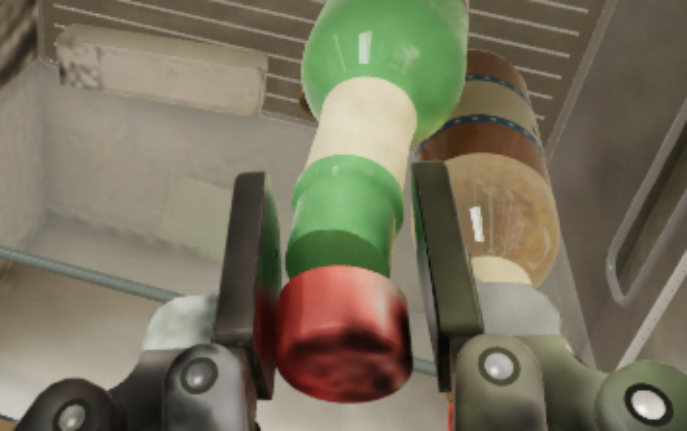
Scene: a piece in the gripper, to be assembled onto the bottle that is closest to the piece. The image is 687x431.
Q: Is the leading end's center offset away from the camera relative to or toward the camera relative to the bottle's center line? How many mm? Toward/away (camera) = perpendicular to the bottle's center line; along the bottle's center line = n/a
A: 0 mm
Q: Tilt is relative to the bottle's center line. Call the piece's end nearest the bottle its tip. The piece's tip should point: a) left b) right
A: b
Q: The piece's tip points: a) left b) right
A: a
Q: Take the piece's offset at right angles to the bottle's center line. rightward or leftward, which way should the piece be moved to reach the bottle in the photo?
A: leftward
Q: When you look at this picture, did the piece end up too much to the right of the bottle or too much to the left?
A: right
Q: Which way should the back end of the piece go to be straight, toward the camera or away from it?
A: Toward the camera, by 9°.
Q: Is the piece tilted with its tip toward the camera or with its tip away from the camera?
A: It's tilted 9° with its tip toward the camera.
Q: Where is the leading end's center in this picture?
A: (342, 305)
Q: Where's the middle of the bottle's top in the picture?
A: (336, 270)
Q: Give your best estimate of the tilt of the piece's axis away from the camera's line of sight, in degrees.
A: 56°
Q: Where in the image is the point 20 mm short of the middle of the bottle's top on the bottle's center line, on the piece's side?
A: (322, 351)
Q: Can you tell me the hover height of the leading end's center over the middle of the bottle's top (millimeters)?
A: 9 mm
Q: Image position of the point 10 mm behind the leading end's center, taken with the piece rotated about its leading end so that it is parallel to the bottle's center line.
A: (336, 348)
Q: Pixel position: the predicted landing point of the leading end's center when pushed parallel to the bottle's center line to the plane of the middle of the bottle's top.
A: (347, 273)
